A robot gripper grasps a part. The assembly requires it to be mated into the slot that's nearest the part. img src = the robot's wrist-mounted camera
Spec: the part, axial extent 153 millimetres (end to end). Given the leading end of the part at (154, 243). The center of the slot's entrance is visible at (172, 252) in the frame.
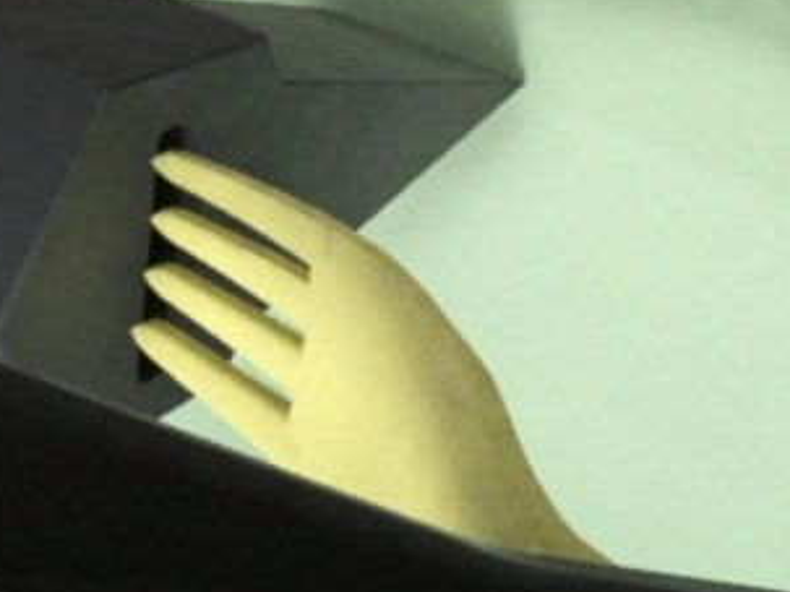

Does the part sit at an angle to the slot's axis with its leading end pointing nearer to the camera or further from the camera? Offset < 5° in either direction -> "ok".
further
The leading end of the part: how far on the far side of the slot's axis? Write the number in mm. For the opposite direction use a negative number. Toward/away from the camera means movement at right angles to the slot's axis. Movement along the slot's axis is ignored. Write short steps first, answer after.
Leading end at (154, 243), slot at (172, 252)
Gap along the axis ≈ 2.3 mm
Pushed straight in, it lands at (136, 234)
Its miss has a component of 40.6 px nearer to the camera
Scale that way ≈ 5.61 px/mm
Offset = 40.6 / 5.61 = 7.2 mm
=> -7.2
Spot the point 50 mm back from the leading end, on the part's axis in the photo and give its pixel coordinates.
(576, 511)
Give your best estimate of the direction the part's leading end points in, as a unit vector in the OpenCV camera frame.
[-0.76, -0.39, 0.53]
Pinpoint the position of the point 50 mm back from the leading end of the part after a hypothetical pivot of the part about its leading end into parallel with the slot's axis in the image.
(626, 465)
